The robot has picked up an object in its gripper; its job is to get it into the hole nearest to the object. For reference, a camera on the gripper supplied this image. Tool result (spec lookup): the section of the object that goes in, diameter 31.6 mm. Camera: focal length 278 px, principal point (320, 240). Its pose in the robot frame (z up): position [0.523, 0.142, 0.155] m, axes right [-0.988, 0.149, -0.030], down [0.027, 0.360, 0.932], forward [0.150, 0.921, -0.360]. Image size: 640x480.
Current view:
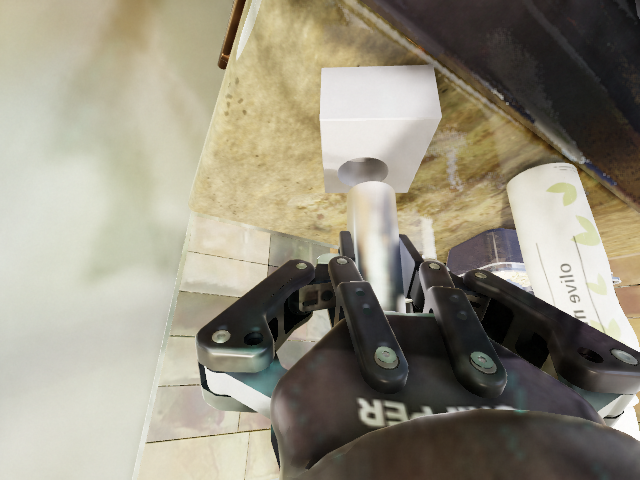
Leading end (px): (370, 195)
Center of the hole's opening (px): (362, 173)
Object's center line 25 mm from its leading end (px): (371, 229)
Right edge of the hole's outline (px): (388, 171)
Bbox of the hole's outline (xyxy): [337, 157, 388, 187]
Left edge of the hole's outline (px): (337, 175)
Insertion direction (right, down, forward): [0.03, -0.93, 0.36]
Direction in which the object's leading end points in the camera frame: [0.05, -0.90, 0.44]
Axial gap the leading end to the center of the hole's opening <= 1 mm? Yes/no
No
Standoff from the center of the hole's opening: 21 mm
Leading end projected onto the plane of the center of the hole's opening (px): (369, 168)
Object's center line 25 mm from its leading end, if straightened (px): (372, 230)
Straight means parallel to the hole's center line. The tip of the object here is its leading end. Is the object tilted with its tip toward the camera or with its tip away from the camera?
It's tilted 5° with its tip away from the camera.
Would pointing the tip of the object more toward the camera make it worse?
No
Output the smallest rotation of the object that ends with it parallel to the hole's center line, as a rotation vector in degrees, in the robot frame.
[-5, 0, 0]
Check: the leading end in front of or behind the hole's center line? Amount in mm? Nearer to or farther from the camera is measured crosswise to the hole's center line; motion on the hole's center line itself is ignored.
5 mm in front
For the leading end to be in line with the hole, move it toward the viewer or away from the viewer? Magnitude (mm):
5 mm away
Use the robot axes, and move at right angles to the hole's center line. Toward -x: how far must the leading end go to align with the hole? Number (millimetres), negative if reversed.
-5
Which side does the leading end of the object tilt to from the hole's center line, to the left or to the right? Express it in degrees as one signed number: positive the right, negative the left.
0
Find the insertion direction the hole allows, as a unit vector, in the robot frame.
[0.00, 0.00, -1.00]
